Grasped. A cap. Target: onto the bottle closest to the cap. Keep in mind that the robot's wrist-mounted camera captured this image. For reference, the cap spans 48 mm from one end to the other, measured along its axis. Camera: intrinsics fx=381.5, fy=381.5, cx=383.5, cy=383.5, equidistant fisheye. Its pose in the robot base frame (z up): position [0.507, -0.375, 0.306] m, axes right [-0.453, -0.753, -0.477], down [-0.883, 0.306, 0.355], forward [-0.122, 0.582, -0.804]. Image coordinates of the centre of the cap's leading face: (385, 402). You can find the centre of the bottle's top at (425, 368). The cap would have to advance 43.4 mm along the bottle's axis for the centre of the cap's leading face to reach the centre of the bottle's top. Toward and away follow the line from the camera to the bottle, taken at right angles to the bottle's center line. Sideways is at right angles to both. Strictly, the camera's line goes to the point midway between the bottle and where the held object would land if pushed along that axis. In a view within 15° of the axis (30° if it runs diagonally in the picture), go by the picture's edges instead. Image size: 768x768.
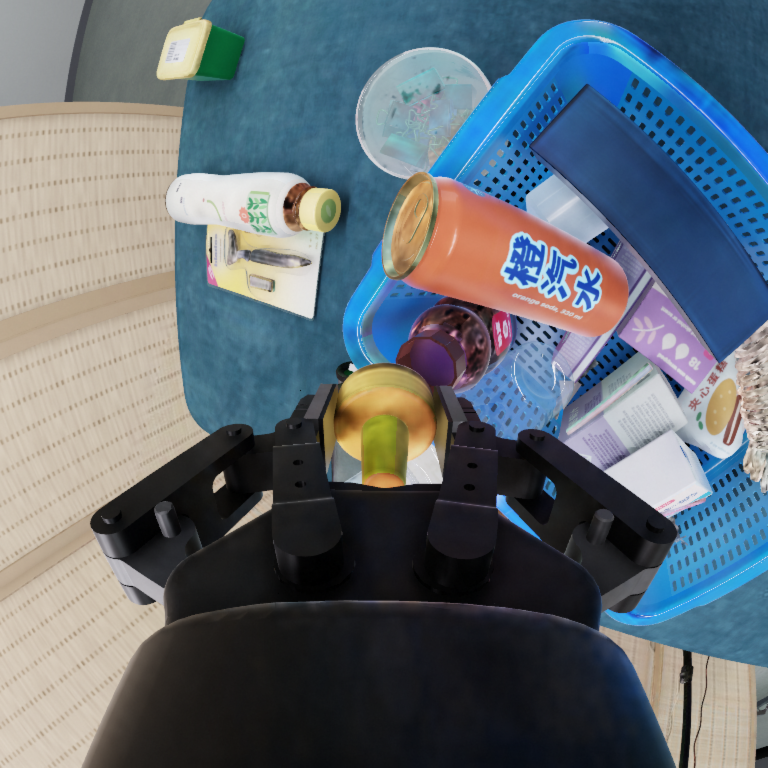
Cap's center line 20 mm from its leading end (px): (384, 432)
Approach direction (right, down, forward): [0.48, -0.36, 0.80]
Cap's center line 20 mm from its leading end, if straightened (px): (361, 422)

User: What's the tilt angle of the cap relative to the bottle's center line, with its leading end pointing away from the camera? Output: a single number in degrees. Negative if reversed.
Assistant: 12

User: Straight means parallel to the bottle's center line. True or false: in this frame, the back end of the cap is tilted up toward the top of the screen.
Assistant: False

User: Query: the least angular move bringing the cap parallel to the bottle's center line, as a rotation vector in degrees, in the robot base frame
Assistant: [-18, 23, 0]

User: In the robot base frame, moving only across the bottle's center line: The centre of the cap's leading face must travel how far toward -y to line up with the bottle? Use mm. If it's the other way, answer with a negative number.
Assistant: 0

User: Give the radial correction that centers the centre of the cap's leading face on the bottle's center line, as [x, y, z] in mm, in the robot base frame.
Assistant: [0.3, -0.3, 0.0]
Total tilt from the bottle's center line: 29°
